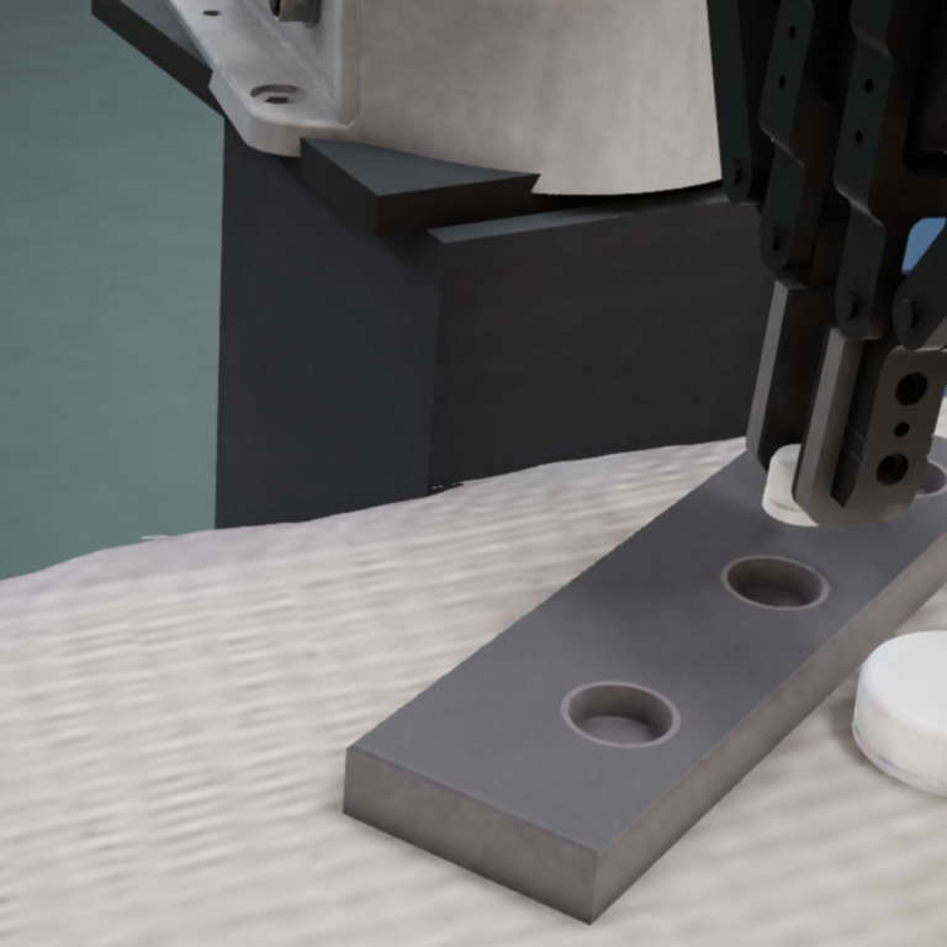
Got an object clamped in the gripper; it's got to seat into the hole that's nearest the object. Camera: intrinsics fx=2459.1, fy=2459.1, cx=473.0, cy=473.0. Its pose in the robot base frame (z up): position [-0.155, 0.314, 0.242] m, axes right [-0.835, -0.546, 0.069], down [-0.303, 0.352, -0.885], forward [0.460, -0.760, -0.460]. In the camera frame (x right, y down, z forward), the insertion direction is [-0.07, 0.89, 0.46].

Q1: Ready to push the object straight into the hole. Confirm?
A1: No. Shift the object 2.6 mm to the left. Then push it straight in.

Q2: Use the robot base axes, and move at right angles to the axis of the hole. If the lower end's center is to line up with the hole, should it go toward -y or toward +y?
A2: +y

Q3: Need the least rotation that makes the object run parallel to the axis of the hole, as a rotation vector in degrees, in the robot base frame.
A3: [0, 0, 0]

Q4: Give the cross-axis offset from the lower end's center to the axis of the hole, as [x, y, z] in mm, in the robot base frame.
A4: [2.0, 2.0, 0.0]

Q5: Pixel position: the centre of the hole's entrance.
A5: (774, 582)

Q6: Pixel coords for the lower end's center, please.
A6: (799, 508)

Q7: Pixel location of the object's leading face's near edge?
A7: (797, 525)

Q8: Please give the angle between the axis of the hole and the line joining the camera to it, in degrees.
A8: 60.9°

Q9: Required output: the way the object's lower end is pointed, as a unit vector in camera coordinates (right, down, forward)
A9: [-0.06, 0.89, 0.46]

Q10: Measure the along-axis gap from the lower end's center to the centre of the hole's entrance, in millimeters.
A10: 15.9 mm

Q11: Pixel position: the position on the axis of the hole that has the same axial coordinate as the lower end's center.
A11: (785, 508)

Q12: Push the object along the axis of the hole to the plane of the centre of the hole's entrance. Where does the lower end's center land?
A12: (789, 581)
